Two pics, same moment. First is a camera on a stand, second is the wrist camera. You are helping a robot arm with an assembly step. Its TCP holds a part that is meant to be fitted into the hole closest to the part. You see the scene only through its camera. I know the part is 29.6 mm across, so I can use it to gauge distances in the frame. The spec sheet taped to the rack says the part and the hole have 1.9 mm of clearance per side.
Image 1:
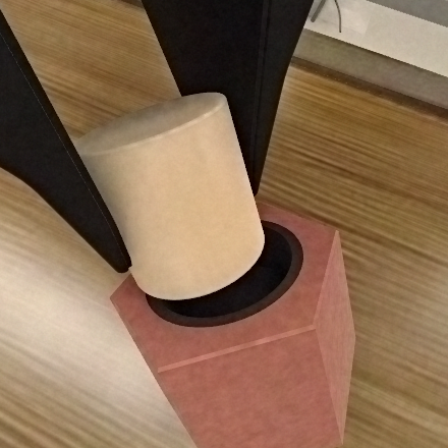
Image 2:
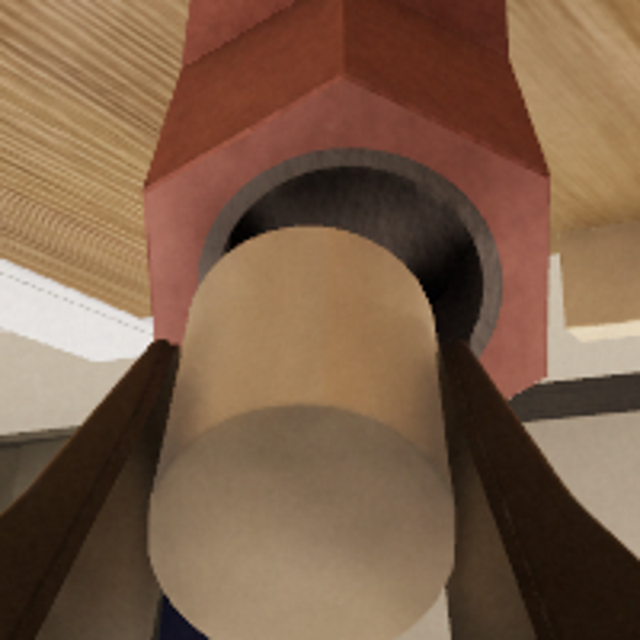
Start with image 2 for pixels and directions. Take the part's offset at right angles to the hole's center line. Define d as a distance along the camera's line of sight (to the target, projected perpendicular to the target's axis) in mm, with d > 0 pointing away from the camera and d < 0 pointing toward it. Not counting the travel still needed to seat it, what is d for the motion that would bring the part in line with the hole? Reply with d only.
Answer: -2
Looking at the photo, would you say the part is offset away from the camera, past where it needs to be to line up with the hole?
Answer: Yes
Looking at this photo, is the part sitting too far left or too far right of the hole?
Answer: It's sitting too far left.
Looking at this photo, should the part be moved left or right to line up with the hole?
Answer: It should be moved right.
